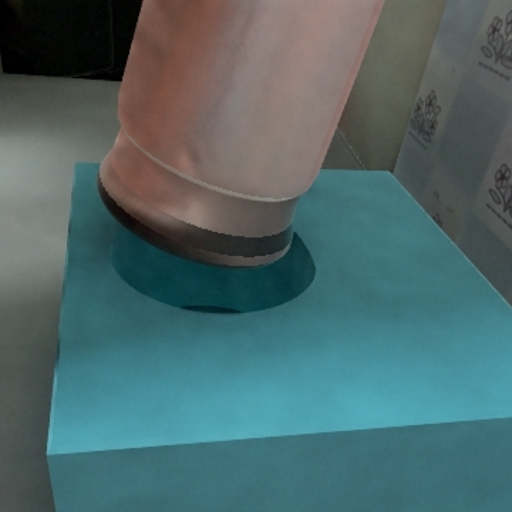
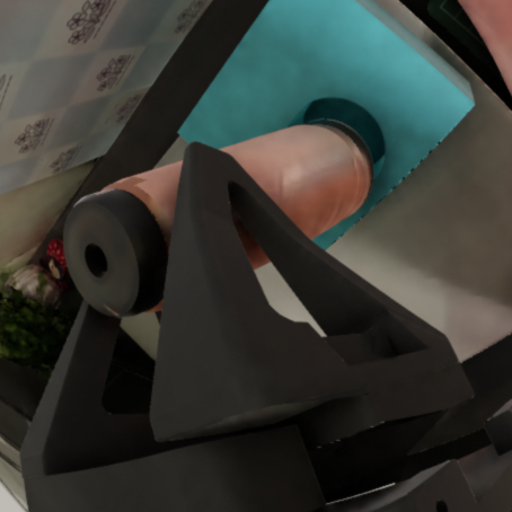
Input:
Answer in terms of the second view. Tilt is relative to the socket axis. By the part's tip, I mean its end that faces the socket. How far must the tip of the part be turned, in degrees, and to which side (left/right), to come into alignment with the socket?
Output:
11 degrees, left
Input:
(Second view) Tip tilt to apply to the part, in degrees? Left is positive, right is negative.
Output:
+11°
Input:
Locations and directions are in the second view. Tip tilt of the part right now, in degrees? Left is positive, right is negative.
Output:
-11°
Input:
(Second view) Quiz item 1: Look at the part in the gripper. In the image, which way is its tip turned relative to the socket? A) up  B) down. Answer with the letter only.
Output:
B
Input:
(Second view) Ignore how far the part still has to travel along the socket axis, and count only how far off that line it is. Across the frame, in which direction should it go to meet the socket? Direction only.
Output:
right
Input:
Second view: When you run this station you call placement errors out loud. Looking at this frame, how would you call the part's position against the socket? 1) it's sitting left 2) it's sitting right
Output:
1
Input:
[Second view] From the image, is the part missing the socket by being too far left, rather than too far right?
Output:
Yes
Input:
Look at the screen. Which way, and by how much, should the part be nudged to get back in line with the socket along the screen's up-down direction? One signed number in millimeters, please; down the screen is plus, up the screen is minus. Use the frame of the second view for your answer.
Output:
-8 mm
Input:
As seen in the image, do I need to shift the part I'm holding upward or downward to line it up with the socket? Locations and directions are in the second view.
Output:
upward
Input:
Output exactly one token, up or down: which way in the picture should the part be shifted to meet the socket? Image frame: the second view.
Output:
up
